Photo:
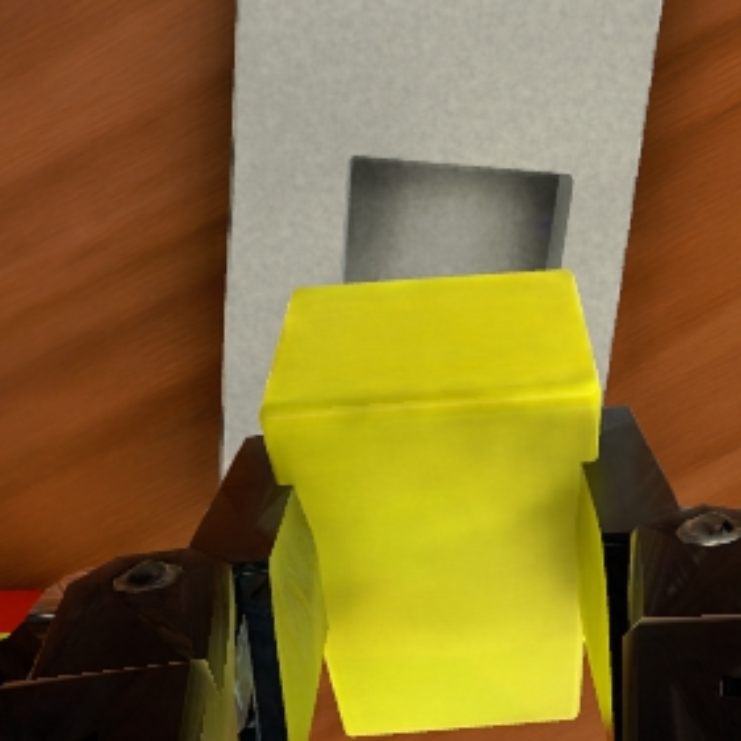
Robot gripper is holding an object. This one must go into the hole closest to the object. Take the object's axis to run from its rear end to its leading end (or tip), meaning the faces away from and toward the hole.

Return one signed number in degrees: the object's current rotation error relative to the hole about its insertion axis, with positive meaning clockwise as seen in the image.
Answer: -9
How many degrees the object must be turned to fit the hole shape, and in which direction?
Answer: 9° clockwise
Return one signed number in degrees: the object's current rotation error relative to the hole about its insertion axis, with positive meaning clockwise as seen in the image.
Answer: -9
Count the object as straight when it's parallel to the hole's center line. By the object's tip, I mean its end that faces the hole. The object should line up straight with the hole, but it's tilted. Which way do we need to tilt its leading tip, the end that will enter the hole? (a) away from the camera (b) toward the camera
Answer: a
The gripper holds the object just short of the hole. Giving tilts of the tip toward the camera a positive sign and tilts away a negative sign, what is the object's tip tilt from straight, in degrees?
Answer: +4°
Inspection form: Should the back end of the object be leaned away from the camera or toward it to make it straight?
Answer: The back end should be leaned 4° toward the camera.
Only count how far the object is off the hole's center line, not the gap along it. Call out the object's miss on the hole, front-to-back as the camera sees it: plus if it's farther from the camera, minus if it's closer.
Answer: -5.5 mm
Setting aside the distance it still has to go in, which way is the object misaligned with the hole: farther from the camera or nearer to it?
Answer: Nearer
